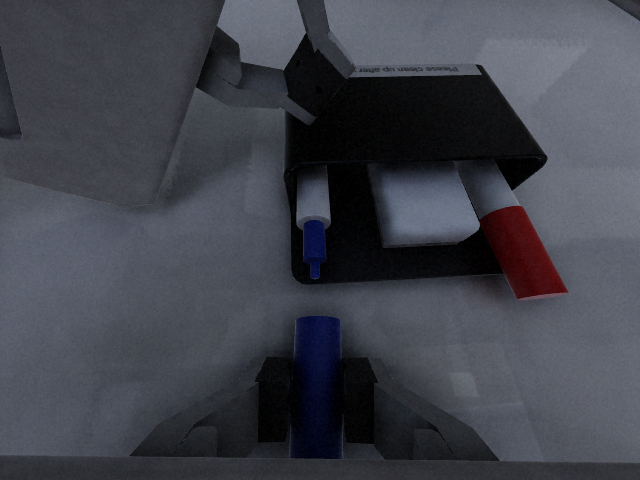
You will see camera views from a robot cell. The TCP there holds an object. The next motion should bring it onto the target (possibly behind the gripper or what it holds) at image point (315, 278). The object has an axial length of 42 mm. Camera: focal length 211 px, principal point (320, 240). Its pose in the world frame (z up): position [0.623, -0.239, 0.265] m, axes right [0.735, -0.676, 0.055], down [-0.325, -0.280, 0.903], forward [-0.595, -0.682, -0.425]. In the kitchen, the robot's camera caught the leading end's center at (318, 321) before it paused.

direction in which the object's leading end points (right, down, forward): [0.01, -0.85, 0.53]
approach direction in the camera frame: [-0.05, -0.90, 0.43]
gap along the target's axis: 18.1 mm
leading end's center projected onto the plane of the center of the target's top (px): (316, 278)

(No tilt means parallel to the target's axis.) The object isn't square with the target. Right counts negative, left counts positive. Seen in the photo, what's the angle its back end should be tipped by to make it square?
-3.8°

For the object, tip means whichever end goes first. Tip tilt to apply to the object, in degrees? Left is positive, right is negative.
+3.8°

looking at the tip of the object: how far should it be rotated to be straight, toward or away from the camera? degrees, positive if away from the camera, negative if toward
-6.9°

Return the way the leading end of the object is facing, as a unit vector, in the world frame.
[-0.03, -0.13, -0.99]

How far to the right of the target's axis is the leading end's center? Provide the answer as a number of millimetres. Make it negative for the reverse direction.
0.3
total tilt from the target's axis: 7.8 degrees
